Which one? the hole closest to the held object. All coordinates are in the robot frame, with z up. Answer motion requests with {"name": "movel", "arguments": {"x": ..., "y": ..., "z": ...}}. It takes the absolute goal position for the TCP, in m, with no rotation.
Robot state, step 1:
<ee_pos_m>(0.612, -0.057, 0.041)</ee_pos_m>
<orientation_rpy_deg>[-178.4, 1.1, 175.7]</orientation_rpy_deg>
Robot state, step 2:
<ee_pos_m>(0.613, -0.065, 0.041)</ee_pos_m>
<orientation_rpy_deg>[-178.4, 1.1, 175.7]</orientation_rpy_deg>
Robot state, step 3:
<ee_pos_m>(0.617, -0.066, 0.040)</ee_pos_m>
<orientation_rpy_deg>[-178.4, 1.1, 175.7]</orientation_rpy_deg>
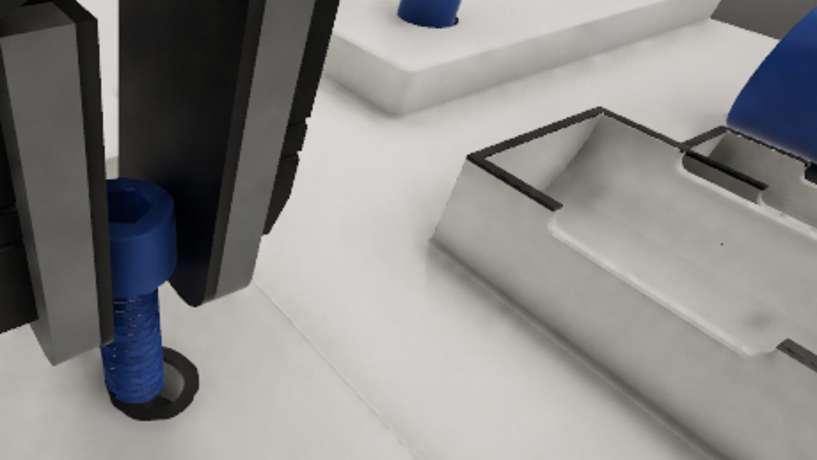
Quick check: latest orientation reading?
[-178.4, 1.1, 175.7]
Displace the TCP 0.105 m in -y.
{"name": "movel", "arguments": {"x": 0.617, "y": -0.171, "z": 0.040}}
